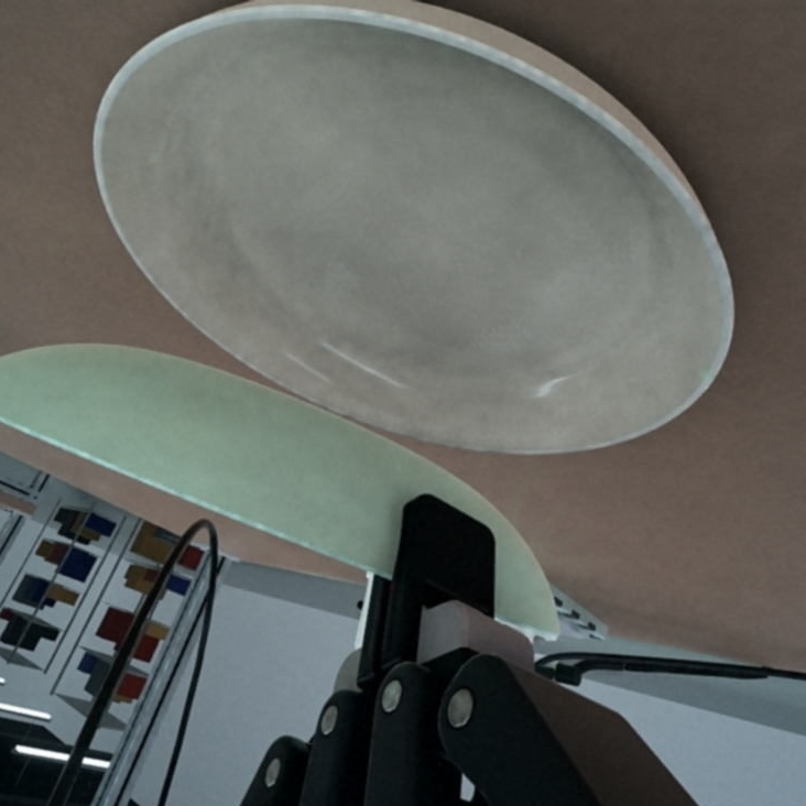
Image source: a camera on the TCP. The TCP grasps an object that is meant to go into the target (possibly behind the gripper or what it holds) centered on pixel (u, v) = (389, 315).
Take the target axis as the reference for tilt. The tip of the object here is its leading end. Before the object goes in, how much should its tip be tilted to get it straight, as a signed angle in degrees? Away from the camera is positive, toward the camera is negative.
+12°

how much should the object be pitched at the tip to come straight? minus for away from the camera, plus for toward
-12°

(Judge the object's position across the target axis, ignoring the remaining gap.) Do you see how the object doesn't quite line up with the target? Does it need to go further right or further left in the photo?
It needs to go further right.

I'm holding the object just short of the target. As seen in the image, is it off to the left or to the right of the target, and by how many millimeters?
To the left, 11.8 mm

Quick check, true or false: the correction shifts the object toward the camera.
True
